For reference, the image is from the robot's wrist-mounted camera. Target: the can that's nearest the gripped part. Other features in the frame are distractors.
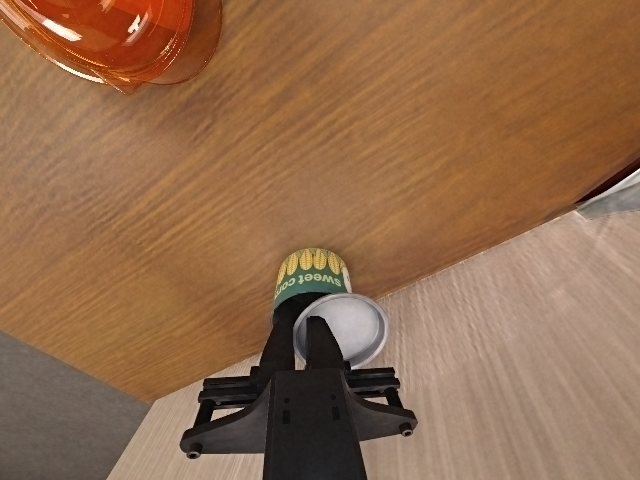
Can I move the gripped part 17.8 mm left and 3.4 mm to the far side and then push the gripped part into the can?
Not yet. Tilt the gripped part's back end 5.9° left and 9.5° to the far side, pivoting on its leading end. Then make that move, and slide it straight in.
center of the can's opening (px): (314, 322)
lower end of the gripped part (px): (339, 327)
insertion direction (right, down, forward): [-0.03, -0.50, 0.86]
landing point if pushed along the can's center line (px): (337, 317)
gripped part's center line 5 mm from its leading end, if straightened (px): (339, 333)
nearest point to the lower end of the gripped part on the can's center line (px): (314, 332)
